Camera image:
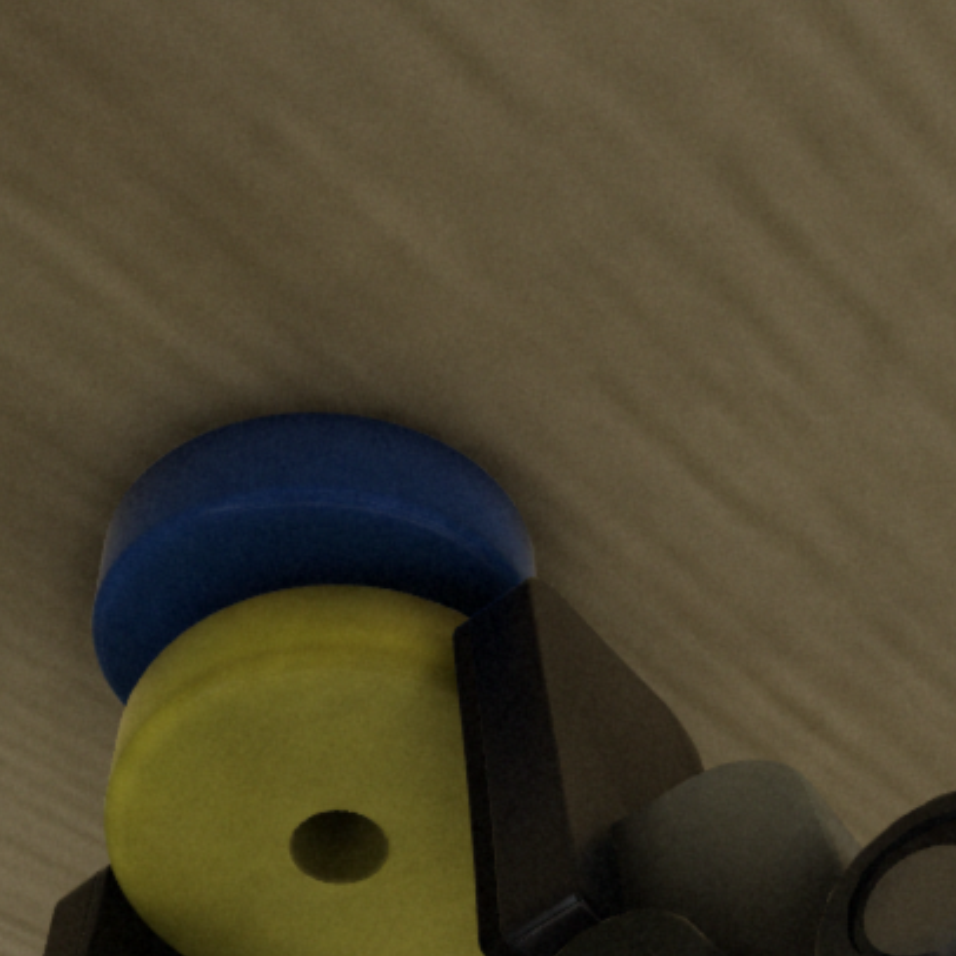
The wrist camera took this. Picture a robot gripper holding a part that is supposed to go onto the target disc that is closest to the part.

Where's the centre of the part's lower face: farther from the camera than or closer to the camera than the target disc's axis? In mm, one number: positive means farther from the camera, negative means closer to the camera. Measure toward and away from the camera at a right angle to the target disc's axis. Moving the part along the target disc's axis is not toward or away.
5.3
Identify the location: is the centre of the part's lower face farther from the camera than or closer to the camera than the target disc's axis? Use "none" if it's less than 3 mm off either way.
farther
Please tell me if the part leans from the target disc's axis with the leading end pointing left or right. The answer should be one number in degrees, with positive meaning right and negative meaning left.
0
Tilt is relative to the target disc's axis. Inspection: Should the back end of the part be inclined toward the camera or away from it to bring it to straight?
The back end should be inclined 13° away from the camera.
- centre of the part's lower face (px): [338, 763]
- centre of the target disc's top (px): [313, 657]
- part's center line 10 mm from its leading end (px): [336, 846]
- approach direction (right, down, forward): [0.07, -0.75, 0.66]
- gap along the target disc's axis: 6.7 mm
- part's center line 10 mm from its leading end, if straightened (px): [334, 865]
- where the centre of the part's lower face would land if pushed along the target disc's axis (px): [341, 699]
